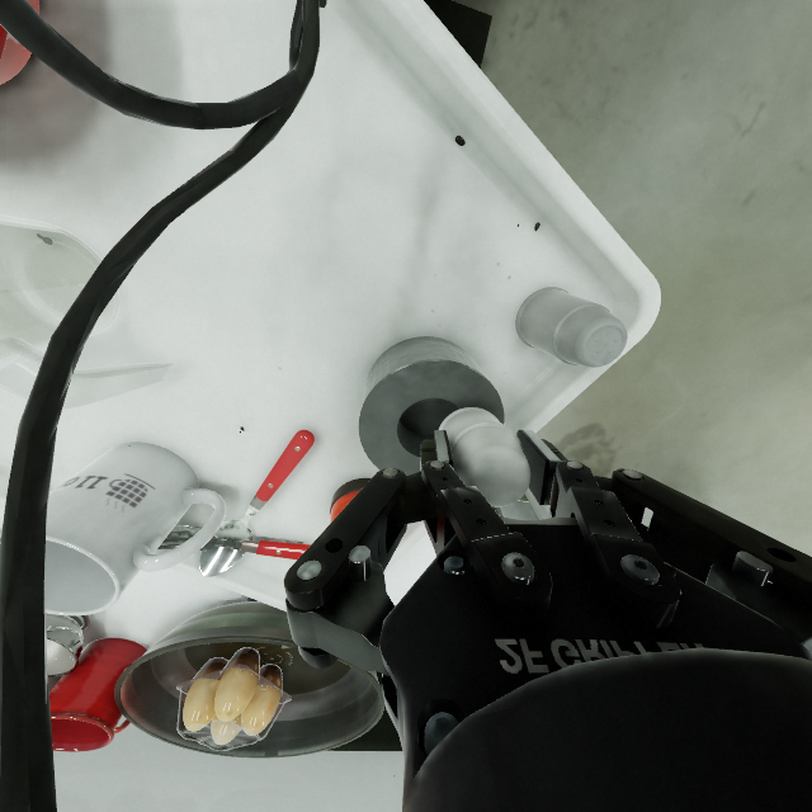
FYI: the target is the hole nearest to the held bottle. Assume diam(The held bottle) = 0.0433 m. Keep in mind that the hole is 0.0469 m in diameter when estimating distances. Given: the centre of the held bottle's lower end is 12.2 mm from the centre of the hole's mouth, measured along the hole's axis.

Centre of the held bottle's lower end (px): (470, 440)
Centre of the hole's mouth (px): (432, 429)
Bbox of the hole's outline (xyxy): [396, 398, 466, 458]
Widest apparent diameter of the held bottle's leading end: 68 px
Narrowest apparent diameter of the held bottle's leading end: 66 px
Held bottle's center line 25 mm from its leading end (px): (478, 450)
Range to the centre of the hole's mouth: 20.7 cm
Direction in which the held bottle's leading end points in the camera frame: [0.03, -0.11, 0.99]
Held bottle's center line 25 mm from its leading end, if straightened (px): (480, 465)
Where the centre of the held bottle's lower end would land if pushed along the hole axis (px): (466, 430)
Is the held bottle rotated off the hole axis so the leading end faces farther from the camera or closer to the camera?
Farther
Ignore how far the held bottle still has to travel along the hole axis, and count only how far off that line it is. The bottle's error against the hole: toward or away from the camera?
Away
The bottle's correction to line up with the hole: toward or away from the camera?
Toward
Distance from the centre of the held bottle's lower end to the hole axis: 23 mm
